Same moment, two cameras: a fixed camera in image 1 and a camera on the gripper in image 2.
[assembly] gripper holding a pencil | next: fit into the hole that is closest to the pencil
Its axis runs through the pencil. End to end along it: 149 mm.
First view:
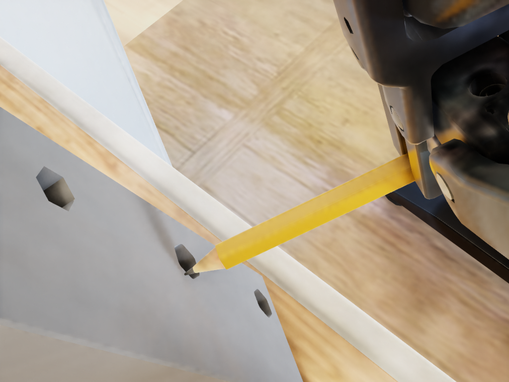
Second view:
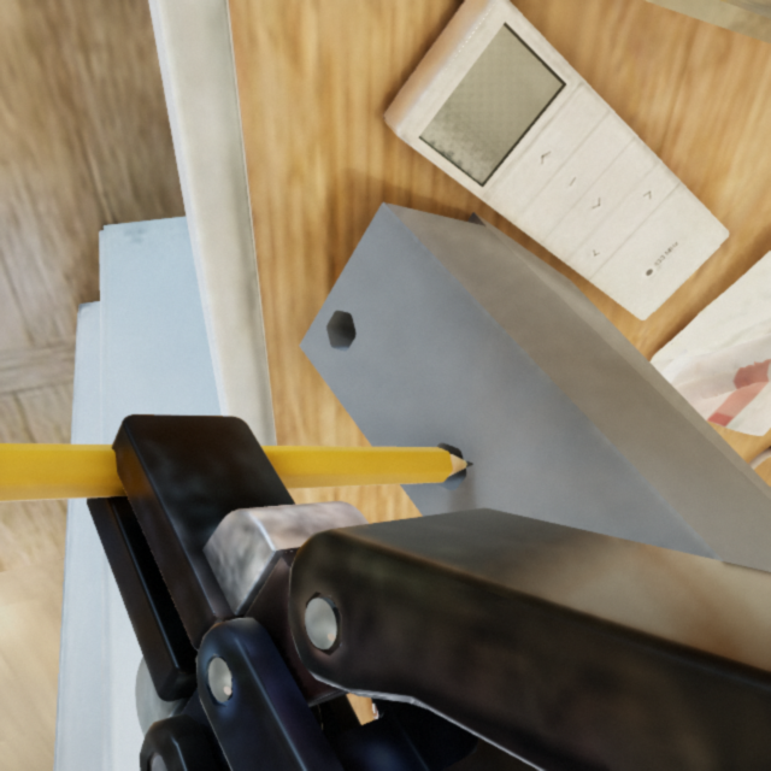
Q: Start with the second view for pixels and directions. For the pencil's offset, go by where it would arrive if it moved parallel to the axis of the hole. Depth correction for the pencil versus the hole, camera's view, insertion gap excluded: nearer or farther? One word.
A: farther
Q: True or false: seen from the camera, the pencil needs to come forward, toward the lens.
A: False
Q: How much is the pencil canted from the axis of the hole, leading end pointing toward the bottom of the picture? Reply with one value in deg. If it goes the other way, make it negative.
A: 6
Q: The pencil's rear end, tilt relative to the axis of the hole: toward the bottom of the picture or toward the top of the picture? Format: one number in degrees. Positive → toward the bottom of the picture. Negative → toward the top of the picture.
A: -6
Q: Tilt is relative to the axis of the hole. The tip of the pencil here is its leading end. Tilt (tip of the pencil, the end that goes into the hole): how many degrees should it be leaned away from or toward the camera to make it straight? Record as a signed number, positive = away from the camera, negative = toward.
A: 2°
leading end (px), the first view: (184, 274)
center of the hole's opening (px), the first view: (187, 261)
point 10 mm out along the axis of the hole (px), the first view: (215, 244)
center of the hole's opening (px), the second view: (447, 466)
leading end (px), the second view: (472, 464)
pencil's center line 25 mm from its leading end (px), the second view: (398, 465)
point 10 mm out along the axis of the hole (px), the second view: (421, 471)
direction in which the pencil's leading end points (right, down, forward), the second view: [0.71, 0.07, 0.70]
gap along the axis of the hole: 0.3 mm
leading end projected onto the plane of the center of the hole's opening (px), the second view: (473, 463)
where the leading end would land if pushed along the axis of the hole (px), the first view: (183, 275)
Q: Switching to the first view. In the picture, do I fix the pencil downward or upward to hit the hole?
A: Fix it upward in the picture.
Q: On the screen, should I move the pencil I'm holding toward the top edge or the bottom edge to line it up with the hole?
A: top
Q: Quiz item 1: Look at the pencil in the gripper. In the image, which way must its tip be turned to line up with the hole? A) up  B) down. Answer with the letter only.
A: B
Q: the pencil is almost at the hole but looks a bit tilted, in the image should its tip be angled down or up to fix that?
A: its tip should be angled down.
